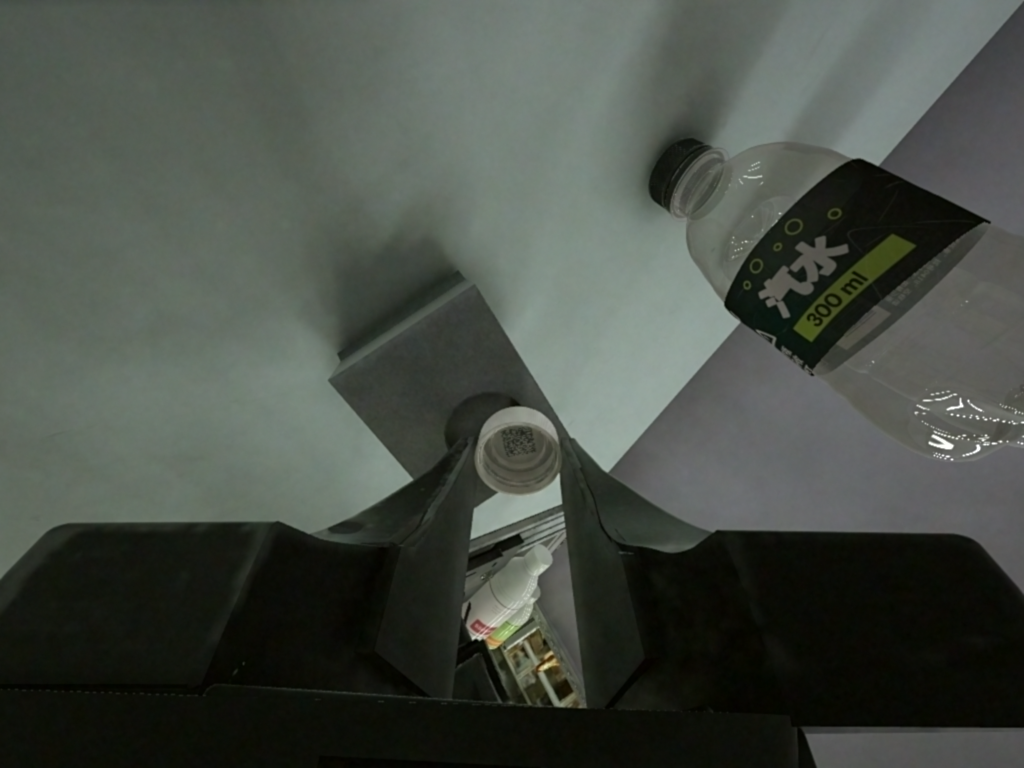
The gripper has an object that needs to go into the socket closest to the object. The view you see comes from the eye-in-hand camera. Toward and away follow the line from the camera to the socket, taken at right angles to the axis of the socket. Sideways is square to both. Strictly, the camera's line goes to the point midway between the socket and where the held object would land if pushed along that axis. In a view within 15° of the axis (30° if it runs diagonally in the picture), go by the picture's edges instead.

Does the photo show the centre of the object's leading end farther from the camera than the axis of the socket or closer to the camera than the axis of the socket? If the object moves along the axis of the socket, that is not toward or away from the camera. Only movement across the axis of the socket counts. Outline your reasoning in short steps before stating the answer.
Leading end at [518, 440], socket at [487, 432]
Gap along the axis ≈ 9.2 mm
Pushed straight in, it lands at [513, 430]
Its miss has a component of 9.5 px farther from the camera
Scale that way ≈ 2.27 px/mm
Offset = 9.5 / 2.27 = 4.2 mm
So: Farther
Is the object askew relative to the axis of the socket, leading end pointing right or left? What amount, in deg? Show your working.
Leading end at [518, 440]
10 mm back along its center line: [518, 454]
If it were straight, that would be at [525, 452]
The difference has a component of 7.5 px left
At about 2.83 px/mm, that's 7.5 / 2.83 = 2.7 mm
Its back end leans asin(2.7 / 10) = 16° that way, so its leading end points right
So: 16° right
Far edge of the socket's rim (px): [504, 465]
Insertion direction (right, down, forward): [-0.22, -0.30, 0.93]
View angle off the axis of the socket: 26°
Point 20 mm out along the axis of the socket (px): [497, 455]
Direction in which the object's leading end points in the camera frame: [0.03, -0.38, 0.93]
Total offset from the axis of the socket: 10.3 mm
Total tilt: 15°
